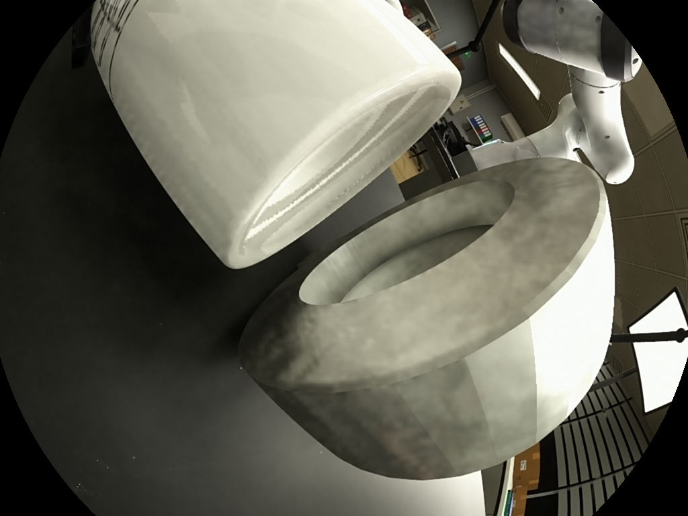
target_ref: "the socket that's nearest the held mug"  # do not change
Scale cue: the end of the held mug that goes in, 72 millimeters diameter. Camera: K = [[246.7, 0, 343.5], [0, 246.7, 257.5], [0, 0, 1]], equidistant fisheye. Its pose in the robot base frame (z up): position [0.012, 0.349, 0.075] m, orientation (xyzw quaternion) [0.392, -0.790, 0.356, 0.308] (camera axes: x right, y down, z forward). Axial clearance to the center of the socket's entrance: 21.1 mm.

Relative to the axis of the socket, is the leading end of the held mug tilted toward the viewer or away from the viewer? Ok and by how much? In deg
Toward, 6.3°
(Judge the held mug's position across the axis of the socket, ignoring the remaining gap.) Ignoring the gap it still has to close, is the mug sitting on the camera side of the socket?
Yes
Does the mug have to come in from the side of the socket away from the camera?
No
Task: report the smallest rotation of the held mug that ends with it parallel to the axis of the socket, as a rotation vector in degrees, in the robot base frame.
[0, -12, 2]
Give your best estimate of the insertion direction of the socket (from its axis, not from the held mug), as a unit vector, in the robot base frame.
[-1.00, 0.00, 0.00]
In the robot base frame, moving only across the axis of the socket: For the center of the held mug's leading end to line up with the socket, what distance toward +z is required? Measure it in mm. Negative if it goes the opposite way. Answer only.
-3
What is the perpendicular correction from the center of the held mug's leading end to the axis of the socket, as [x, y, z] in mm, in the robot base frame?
[0.0, -20.0, -2.6]
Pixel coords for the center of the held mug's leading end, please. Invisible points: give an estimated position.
(351, 179)
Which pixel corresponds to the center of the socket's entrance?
(400, 230)
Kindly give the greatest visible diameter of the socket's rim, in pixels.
240 px
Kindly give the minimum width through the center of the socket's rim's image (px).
65 px
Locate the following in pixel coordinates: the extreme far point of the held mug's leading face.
(363, 188)
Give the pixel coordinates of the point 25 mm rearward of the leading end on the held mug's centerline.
(289, 110)
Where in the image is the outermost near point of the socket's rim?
(427, 270)
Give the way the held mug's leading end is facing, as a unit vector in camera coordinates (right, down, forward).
[0.63, 0.77, 0.06]
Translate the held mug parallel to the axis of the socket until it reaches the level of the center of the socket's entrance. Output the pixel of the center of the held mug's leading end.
(393, 254)
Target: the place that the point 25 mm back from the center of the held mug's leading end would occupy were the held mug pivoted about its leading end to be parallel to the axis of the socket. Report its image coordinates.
(299, 97)
